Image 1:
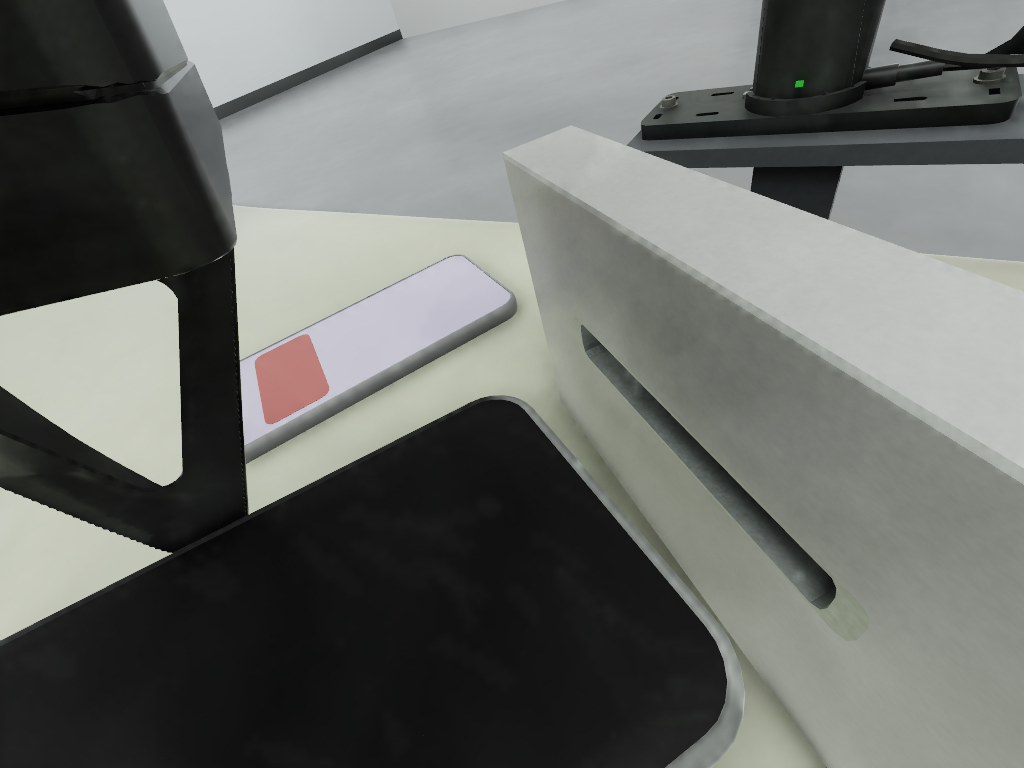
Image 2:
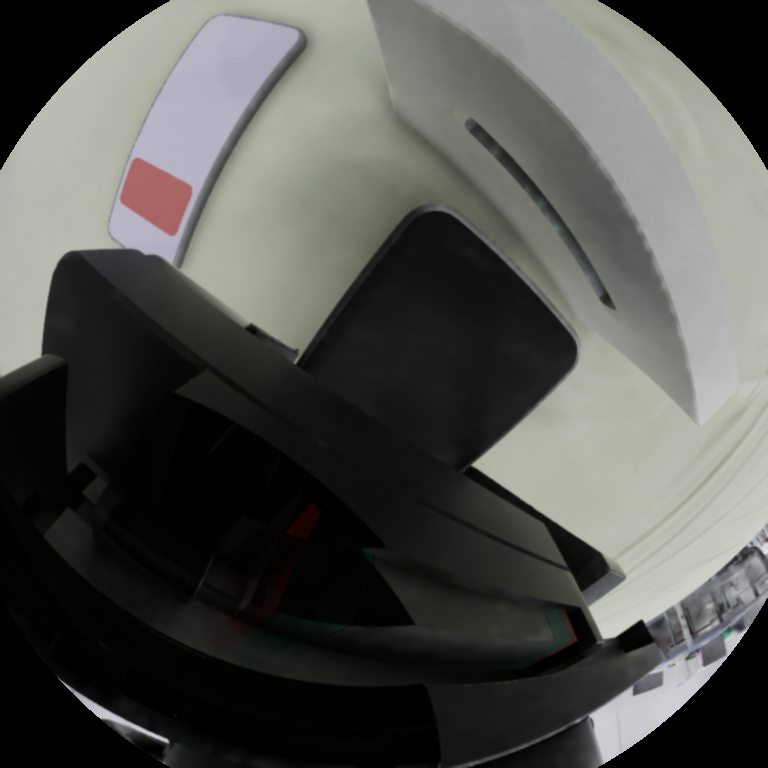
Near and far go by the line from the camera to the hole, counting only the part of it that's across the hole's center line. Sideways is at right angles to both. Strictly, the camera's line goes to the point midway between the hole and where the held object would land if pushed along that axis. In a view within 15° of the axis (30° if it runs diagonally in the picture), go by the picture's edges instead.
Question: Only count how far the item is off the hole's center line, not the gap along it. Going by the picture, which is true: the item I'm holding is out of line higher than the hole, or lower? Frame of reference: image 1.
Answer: lower
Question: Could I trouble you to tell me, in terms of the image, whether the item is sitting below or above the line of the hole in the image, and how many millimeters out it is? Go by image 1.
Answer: Below, 6.4 mm
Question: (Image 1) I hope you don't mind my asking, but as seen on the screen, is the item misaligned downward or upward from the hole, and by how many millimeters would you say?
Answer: Downward, 6.4 mm
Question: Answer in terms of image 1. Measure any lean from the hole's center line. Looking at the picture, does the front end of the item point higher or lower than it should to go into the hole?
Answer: higher
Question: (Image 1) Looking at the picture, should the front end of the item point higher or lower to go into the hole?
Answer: lower
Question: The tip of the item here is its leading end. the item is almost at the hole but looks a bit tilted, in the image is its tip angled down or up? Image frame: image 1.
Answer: its tip is angled up.
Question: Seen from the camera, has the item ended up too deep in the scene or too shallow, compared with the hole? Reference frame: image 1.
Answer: Too shallow
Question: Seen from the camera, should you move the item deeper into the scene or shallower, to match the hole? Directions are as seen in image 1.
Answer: Deeper
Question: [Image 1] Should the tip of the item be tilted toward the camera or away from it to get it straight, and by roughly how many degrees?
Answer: Toward the camera, 6°
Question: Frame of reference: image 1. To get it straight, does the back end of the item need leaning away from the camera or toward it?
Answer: Away from the camera
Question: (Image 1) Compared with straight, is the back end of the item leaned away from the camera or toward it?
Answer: Toward the camera
